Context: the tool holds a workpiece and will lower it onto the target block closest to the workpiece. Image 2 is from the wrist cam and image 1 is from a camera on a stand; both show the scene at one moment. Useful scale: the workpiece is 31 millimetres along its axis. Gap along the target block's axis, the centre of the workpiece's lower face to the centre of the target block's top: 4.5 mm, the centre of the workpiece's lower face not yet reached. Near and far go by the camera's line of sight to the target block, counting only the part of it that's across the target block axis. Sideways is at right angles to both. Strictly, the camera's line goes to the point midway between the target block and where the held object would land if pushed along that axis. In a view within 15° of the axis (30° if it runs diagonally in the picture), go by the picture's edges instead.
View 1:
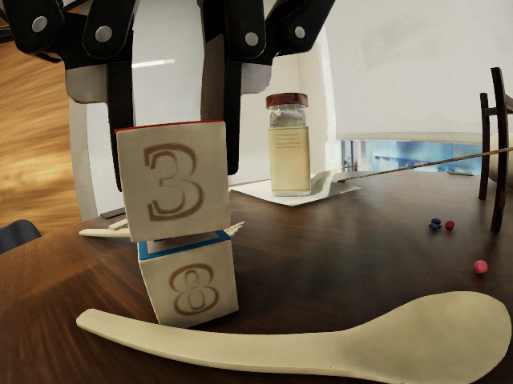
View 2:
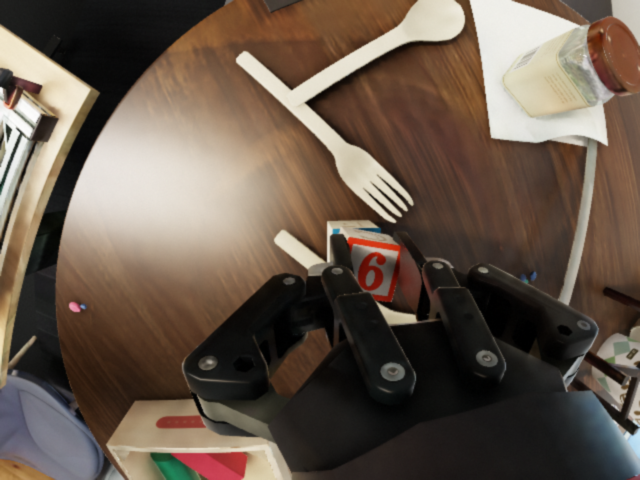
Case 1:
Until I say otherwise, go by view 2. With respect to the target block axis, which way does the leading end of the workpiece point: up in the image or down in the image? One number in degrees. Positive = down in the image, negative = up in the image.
-1
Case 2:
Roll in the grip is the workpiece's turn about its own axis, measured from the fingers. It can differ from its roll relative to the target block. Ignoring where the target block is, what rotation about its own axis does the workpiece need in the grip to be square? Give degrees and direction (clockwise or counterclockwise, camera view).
12° counterclockwise
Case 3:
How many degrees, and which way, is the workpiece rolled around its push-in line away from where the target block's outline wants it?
11° clockwise.
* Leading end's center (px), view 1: [180, 220]
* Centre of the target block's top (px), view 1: [177, 232]
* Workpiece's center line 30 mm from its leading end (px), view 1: [169, 128]
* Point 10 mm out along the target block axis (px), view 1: [173, 204]
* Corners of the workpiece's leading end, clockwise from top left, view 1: [145, 213], [215, 203], [231, 229], [131, 244]
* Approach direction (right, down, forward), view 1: [0.07, 0.97, 0.21]
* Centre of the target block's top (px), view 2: [356, 252]
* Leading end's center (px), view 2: [359, 255]
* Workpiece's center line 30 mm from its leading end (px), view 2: [369, 270]
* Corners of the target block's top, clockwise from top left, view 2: [330, 228], [381, 227], [380, 274], [331, 276]
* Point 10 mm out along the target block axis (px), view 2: [358, 256]
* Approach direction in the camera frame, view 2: [-0.05, -0.19, 0.98]
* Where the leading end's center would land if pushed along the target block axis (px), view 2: [358, 253]
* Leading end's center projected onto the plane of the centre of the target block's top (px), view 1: [182, 232]
